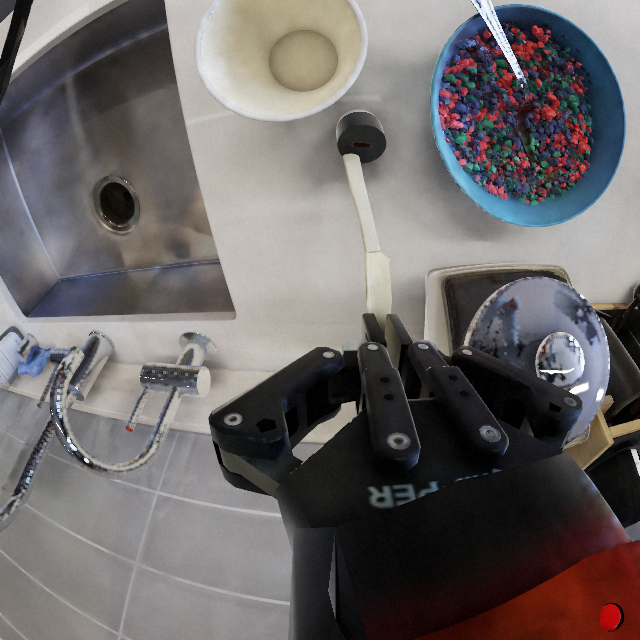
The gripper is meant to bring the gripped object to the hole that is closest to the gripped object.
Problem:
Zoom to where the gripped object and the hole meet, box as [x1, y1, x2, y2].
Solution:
[300, 110, 400, 210]
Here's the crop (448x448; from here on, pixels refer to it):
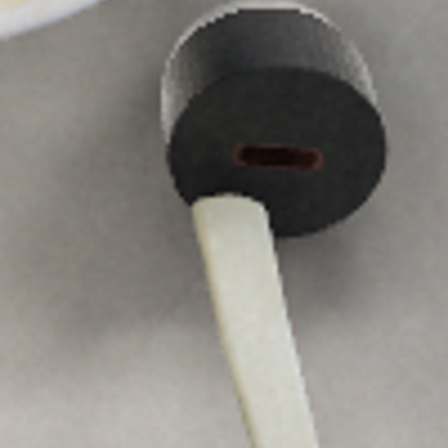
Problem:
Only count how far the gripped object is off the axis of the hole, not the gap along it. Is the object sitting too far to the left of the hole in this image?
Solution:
Yes
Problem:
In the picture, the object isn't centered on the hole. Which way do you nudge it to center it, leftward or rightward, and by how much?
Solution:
Rightward, 9 mm
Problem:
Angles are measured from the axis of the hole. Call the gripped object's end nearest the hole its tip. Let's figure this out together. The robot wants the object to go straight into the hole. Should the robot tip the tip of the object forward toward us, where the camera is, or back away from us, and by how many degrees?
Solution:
Back away from us, 9 degrees.
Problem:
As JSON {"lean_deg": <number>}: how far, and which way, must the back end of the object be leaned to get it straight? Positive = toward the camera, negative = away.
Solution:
{"lean_deg": 9}
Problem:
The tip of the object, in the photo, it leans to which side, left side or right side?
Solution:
left
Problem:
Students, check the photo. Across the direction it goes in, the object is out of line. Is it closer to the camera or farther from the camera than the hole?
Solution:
Farther
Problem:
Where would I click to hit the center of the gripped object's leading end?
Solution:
(226, 198)
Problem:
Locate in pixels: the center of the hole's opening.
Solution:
(278, 157)
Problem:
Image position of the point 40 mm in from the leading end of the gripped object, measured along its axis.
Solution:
(259, 386)
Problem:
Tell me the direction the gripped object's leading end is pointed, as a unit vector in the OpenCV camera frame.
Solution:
[-0.07, -0.96, 0.26]
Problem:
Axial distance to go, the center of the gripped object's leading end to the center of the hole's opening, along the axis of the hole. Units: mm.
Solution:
5 mm
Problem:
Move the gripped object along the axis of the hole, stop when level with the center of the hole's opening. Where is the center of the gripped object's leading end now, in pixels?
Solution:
(224, 180)
